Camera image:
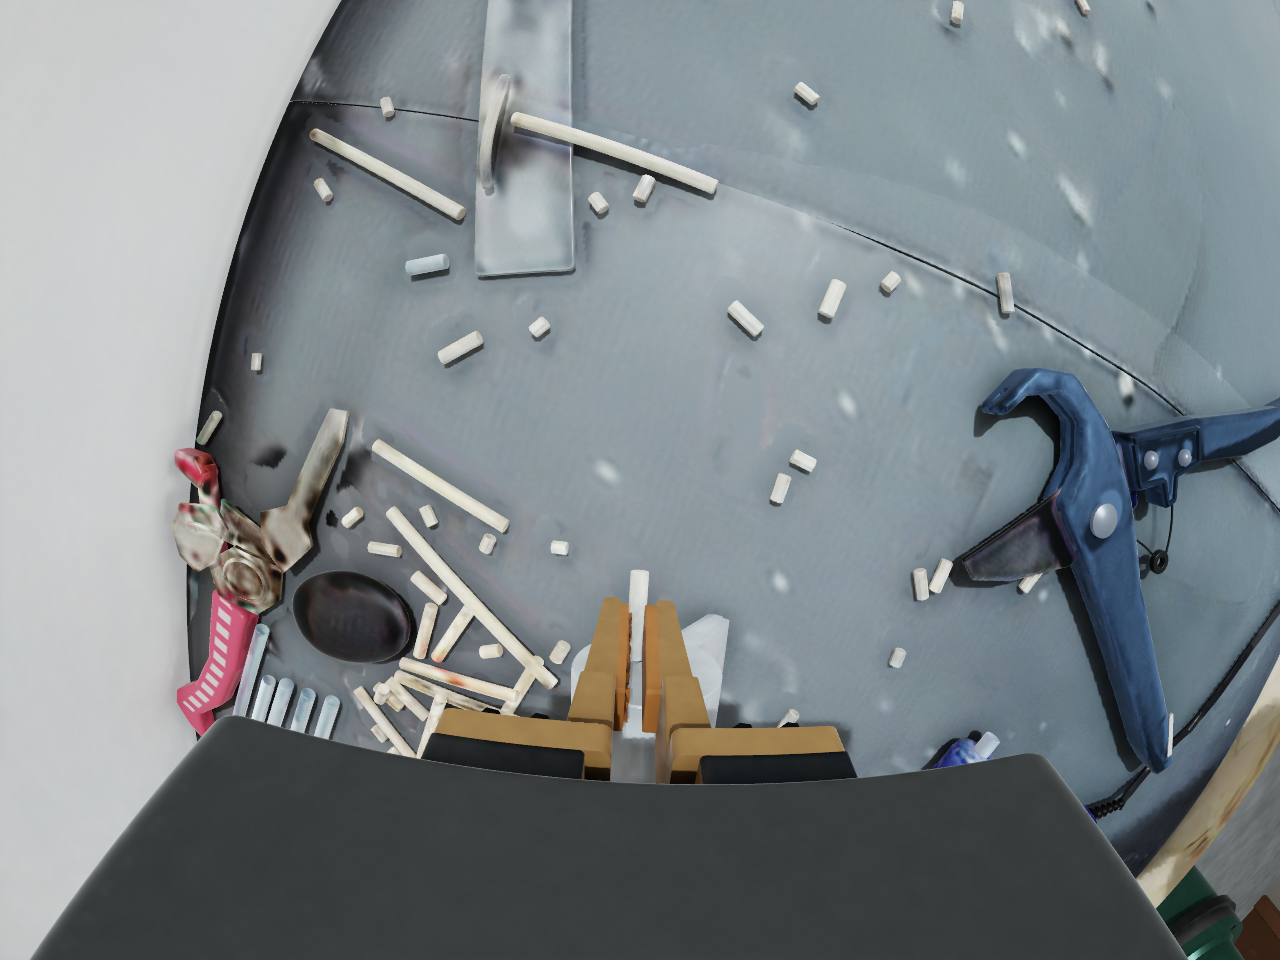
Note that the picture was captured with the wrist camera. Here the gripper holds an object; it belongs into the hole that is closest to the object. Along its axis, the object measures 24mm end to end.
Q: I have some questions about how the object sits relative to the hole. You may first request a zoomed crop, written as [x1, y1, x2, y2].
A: [560, 530, 710, 680]
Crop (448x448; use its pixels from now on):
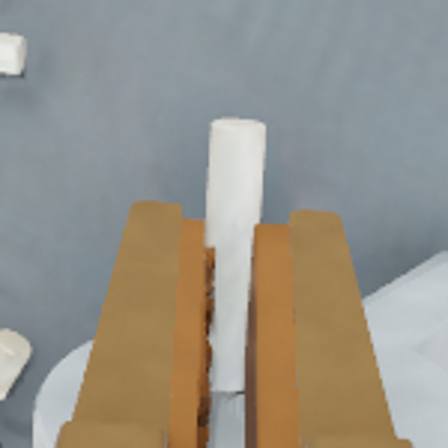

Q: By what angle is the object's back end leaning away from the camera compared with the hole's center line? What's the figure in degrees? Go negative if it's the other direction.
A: 11

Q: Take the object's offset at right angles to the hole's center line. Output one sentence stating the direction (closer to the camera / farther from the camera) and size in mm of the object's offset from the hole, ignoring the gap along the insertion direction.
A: The object is 2 mm farther from the camera.

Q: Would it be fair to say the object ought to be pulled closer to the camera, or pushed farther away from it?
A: pulled

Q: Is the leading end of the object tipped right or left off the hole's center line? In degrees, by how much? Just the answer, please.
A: 0 degrees

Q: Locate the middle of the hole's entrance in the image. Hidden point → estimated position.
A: (260, 408)

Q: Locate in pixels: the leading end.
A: (222, 385)

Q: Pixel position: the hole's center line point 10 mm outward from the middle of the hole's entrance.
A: (268, 305)

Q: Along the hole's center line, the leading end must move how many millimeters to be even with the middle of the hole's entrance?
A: 1 mm

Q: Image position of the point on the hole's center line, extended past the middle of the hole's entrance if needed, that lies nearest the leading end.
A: (261, 399)

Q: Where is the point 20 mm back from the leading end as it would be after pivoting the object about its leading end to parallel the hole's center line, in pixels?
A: (236, 174)

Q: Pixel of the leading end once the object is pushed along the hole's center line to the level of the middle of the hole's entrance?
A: (222, 393)

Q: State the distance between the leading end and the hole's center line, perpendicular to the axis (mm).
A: 4 mm
